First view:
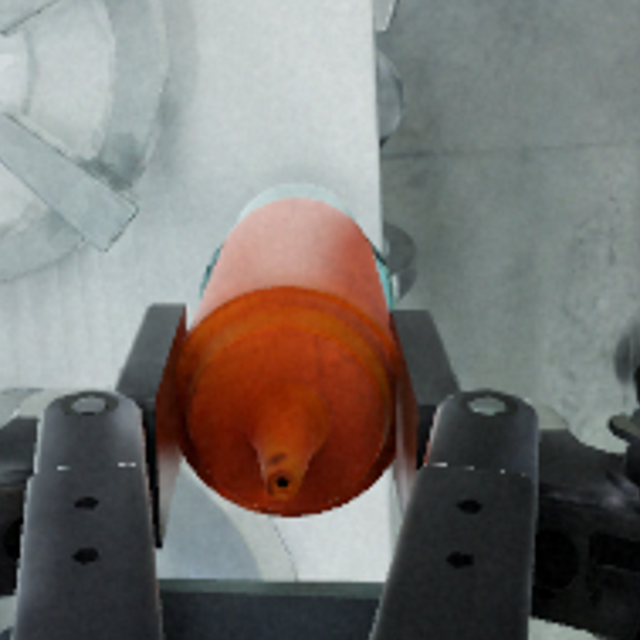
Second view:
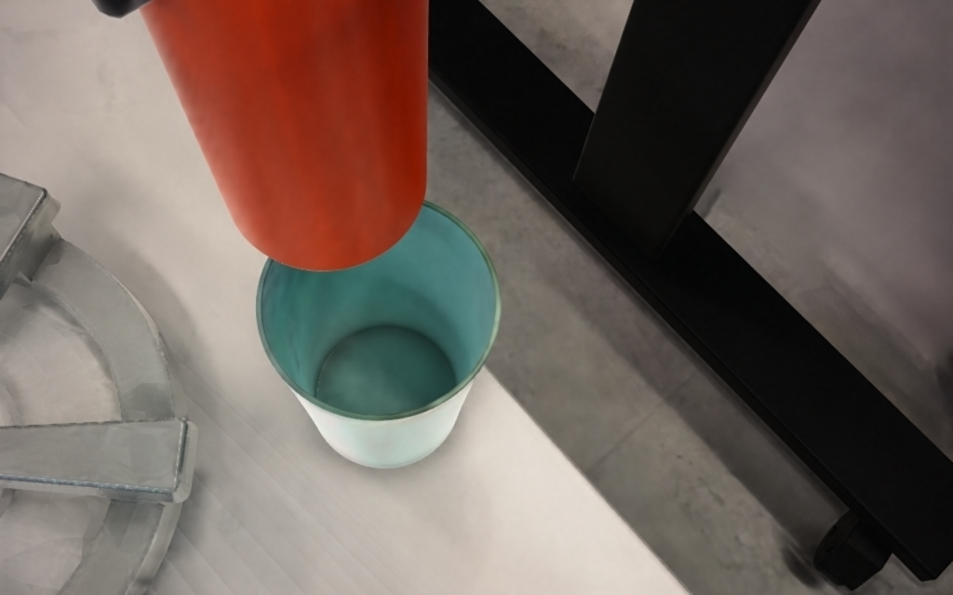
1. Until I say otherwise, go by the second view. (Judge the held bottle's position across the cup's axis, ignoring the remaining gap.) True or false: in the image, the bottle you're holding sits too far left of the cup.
True

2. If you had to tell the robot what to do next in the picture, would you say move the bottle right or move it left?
I'd say move it right.

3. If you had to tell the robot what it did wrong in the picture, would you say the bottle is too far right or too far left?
I'd say it's too far left.

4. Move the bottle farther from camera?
No

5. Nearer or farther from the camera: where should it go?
nearer

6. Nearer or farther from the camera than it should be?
farther
